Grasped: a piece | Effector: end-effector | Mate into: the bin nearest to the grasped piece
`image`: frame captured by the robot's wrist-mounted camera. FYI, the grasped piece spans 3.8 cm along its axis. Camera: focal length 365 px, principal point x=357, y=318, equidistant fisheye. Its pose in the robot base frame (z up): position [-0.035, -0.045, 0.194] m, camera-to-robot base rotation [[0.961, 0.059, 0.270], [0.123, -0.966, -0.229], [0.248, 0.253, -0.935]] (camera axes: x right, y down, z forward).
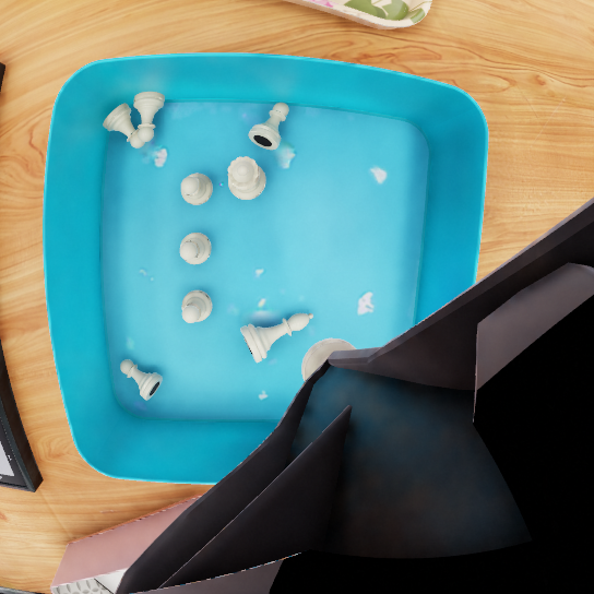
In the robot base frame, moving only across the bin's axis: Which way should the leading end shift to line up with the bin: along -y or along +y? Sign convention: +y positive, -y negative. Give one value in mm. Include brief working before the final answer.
Move right ≈ -16.9 mm, along [0.94, 0.34, 0.00]
Move to the far side ≈ -27.6 mm, along [0.34, -0.94, 0.00]
y: -16.9 × 0.34 + -27.6 × -0.94 = 20.2 mm
So: 20.2
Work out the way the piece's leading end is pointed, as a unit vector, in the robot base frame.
[-0.03, -0.10, -0.99]
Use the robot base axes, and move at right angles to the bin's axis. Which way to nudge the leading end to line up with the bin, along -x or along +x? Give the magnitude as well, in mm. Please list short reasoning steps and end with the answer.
Move right ≈ -16.9 mm, along [0.94, 0.34, 0.00]
Move to the far side ≈ -27.6 mm, along [0.34, -0.94, 0.00]
x: -16.9 × 0.94 + -27.6 × 0.34 = -25.3 mm
So: -x, 25.3 mm
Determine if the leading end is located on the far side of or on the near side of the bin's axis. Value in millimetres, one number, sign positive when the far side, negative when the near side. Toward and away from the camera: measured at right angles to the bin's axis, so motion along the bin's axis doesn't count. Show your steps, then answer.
Leading end at x=331, y=367, bin at x=258, y=288
Gap along the axis ≈ 23.9 mm
Pushed straight in, it lands at x=320, y=344
Its miss has a component of 70.7 px to the far side
Scale that way ≈ 2.56 px/mm
Offset = 70.7 / 2.56 = 27.6 mm
So: 27.6
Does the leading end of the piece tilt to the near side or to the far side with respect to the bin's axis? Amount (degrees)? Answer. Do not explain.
Far side, 5 degrees
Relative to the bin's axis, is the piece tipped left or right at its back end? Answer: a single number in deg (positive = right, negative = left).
4
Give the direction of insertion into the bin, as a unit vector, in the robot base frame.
[0.00, 0.00, -1.00]
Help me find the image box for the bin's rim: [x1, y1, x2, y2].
[63, 68, 487, 474]
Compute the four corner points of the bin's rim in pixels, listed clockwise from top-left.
x=63, y=68, x=487, y=98, x=440, y=466, x=84, y=474
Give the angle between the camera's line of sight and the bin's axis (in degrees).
10 degrees
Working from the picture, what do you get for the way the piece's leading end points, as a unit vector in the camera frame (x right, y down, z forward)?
[-0.29, -0.15, 0.95]
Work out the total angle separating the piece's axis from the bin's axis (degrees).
6 degrees
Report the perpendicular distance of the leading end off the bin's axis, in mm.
32.4 mm
